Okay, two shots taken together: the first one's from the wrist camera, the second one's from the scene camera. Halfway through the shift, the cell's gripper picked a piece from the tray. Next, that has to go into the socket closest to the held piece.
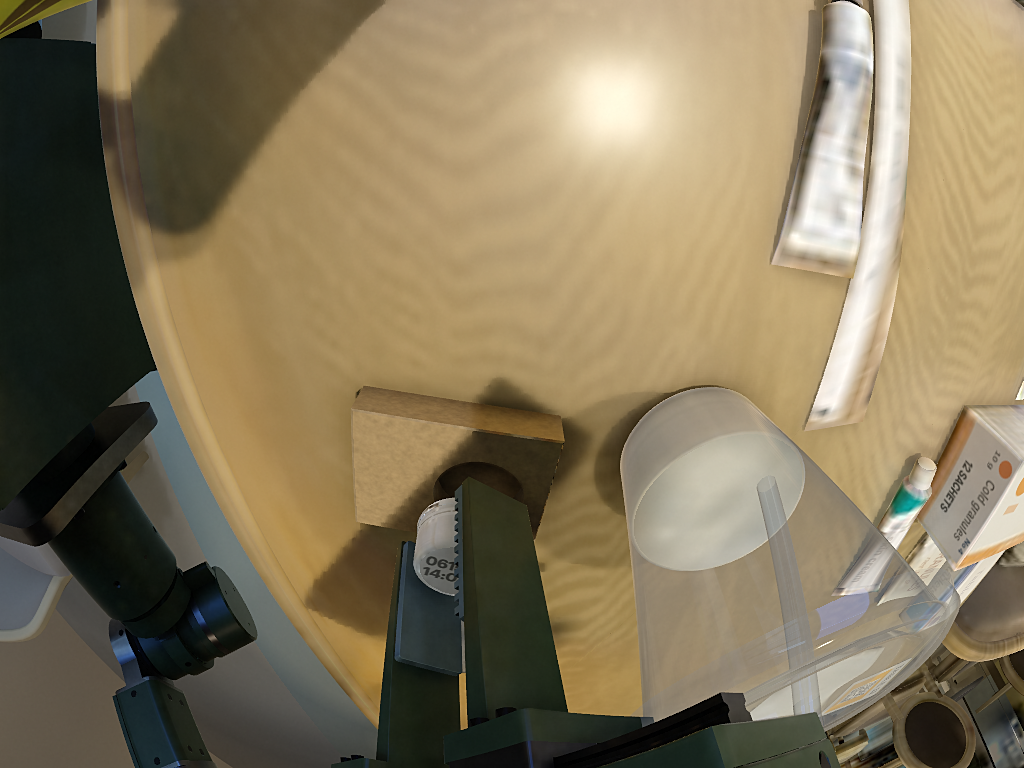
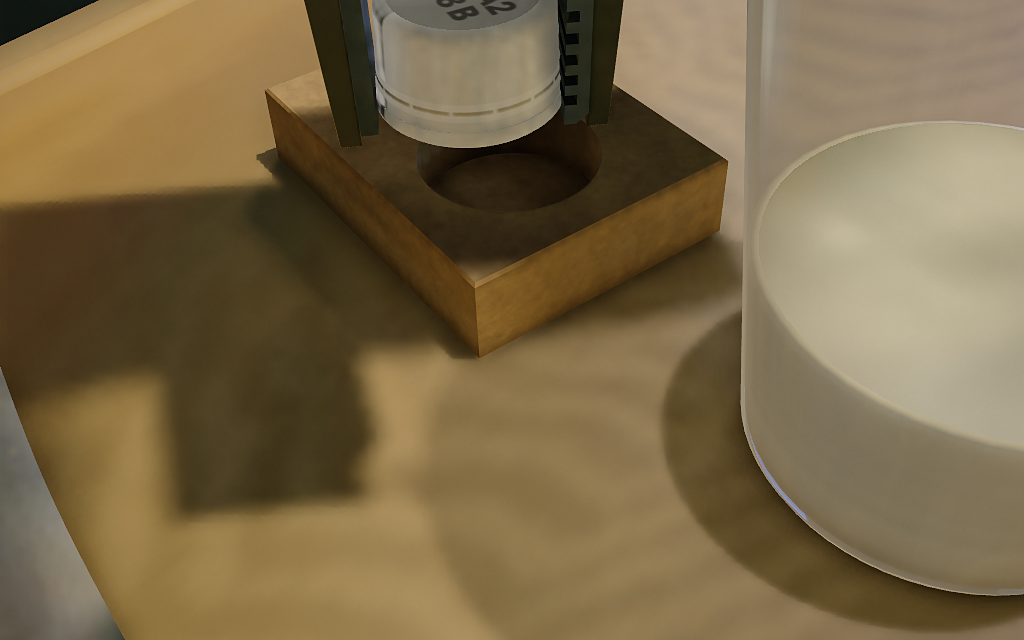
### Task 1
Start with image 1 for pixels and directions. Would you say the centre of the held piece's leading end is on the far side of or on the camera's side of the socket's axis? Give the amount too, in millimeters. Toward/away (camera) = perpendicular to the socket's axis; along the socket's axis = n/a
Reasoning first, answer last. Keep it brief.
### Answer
Image 1: leading end at [464, 529], socket at [478, 497]
Image 2: leading end at [470, 96], socket at [509, 153]
Let g be the gap along the axis, d the offset away from image 1's camera, and s the offset to the right in image 1
s ≈ -3.8 mm
In image 1 it looks 11.7 mm out along the axis: 0.68 g + 0.73 d + 0.01 s = 11.7
In image 2 it looks 9.8 mm out along the axis: 0.81 g - 0.35 d - 0.47 s = 9.8
Solving: g = 12.0 mm, d = 4.9 mm
Answer: 4.9 mm to the far side
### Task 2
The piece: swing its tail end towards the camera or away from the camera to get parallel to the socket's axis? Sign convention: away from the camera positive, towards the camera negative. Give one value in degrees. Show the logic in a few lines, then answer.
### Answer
If it were straight, the piece would be seen about 47° from end-on
It's seen about 47° from end-on
Its tail end leans 47 - 47 = 0°
Answer: 0
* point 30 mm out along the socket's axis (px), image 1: [472, 561]
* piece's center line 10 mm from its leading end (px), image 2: [467, 44]
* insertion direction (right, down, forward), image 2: [0.03, 0.72, 0.69]
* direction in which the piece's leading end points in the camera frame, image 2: [0.02, 0.72, 0.69]
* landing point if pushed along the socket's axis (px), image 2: [473, 154]
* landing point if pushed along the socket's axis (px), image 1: [466, 505]
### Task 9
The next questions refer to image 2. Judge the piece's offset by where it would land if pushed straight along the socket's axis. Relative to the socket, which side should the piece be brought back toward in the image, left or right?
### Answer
Right
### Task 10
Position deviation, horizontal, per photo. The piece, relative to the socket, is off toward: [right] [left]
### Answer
Left
